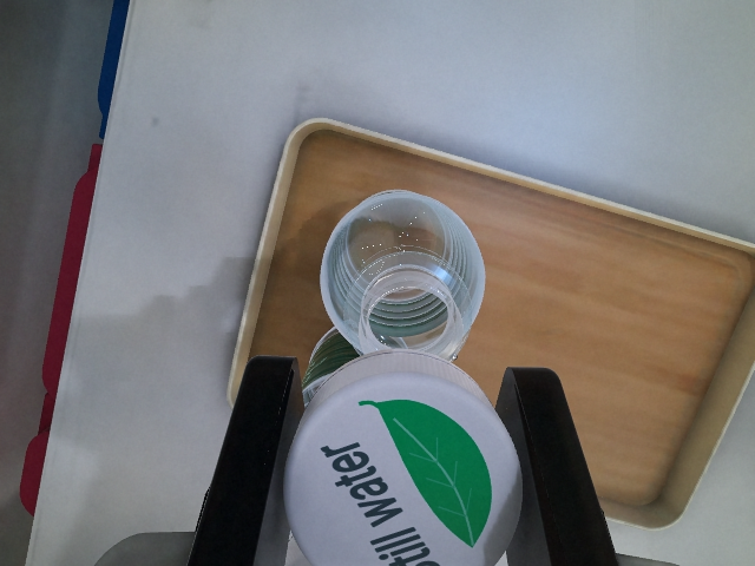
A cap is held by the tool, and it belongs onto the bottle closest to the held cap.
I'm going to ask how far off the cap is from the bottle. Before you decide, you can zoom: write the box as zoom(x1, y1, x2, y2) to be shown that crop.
zoom(160, 176, 550, 566)
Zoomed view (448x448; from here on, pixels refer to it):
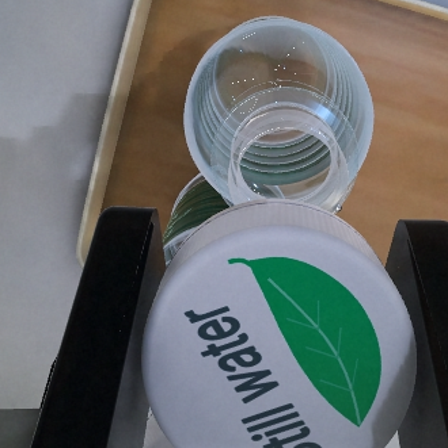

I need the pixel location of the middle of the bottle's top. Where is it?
[288, 180]

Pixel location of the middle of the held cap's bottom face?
[274, 314]

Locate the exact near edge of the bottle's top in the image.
[282, 120]

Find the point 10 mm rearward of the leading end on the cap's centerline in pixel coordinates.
[277, 345]

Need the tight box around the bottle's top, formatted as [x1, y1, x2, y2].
[227, 120, 349, 237]

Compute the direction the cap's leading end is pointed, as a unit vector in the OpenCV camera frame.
[0.01, -0.04, 1.00]

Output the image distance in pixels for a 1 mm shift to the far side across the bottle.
4.6

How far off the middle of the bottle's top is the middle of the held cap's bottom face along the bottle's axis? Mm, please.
41.9 mm

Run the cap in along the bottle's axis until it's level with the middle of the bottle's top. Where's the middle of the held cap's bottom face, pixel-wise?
[269, 209]

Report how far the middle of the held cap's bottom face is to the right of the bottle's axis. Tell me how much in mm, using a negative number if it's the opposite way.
-4.5

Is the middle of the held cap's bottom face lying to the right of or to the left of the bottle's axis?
Left

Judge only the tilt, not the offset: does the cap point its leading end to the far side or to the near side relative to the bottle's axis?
Far side

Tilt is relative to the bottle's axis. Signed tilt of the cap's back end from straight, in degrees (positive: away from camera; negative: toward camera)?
-9°

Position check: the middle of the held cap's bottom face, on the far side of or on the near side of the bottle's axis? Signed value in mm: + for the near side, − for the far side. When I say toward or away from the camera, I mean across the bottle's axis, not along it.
-6.0

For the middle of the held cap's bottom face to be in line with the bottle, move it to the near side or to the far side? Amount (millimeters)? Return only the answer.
Near side, 6.0 mm
